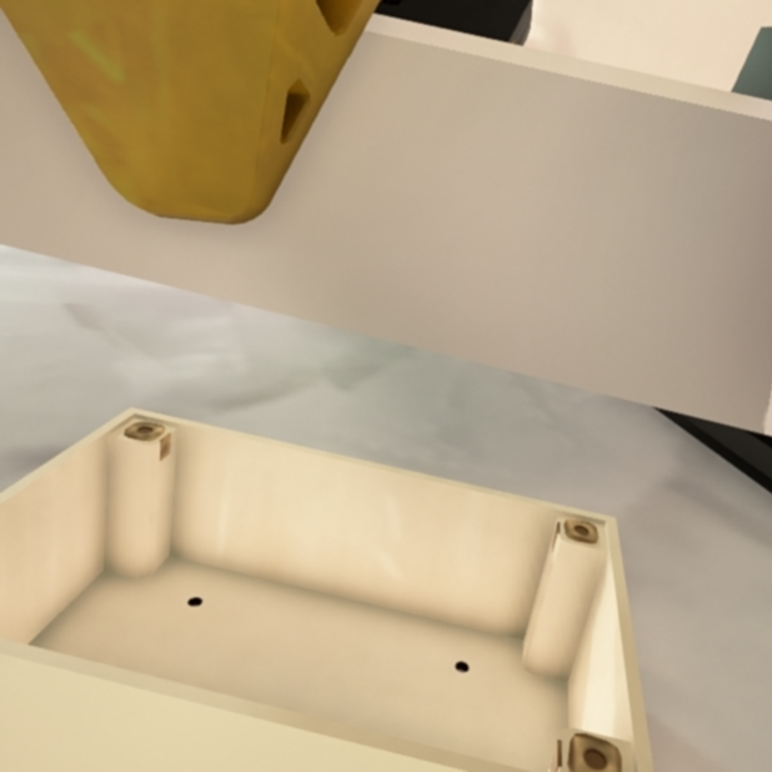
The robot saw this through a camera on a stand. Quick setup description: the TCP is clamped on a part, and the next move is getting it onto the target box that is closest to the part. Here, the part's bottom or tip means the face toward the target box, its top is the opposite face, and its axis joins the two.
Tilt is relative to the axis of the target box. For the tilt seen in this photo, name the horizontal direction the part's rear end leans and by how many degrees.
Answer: Right, 6°
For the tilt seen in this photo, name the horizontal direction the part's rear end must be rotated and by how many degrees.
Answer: Left, 6°
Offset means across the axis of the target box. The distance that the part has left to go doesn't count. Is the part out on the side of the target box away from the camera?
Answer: No
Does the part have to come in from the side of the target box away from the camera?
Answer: No
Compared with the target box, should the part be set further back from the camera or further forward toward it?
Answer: Further back
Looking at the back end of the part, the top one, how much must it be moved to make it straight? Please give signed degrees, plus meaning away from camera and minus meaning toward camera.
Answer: -19°
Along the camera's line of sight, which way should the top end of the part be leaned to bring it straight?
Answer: Toward the camera
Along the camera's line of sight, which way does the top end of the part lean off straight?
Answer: Away from the camera
